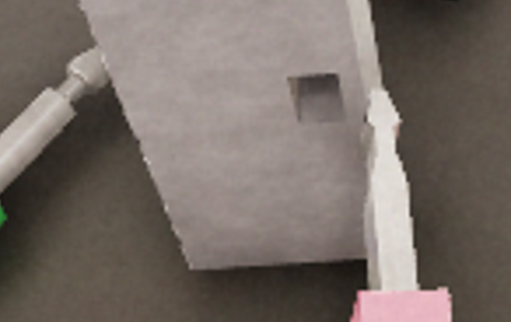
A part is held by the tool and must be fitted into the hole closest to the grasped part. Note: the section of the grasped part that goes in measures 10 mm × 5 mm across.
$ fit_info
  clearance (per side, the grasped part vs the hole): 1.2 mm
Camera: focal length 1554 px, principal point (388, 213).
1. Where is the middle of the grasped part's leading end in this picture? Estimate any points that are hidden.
(375, 101)
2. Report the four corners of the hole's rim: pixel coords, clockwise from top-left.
(286, 76), (337, 72), (347, 121), (299, 124)
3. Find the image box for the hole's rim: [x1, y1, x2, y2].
[286, 72, 347, 124]
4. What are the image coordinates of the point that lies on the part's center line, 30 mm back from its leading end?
(392, 282)
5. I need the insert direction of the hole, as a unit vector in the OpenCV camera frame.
[-0.02, -0.86, 0.51]
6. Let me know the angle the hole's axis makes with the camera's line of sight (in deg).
55 degrees
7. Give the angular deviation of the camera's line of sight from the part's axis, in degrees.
56 degrees
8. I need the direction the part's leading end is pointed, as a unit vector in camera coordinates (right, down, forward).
[-0.08, -0.86, 0.50]
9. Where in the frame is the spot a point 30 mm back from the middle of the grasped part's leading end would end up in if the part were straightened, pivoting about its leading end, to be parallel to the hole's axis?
(379, 280)
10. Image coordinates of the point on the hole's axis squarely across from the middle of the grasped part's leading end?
(317, 102)
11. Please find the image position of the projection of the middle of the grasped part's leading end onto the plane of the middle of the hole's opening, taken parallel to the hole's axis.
(375, 98)
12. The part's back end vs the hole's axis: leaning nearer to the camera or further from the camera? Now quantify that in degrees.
Further, 1 degree
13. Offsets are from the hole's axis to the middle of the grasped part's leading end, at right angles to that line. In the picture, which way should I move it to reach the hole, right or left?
left
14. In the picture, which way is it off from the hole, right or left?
right
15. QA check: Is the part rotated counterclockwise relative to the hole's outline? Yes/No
No
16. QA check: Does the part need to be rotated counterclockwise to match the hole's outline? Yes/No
Yes
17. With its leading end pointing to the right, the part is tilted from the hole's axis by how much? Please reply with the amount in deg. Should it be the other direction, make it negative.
-3
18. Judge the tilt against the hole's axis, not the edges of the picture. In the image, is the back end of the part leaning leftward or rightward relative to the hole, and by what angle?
Rightward, 3°
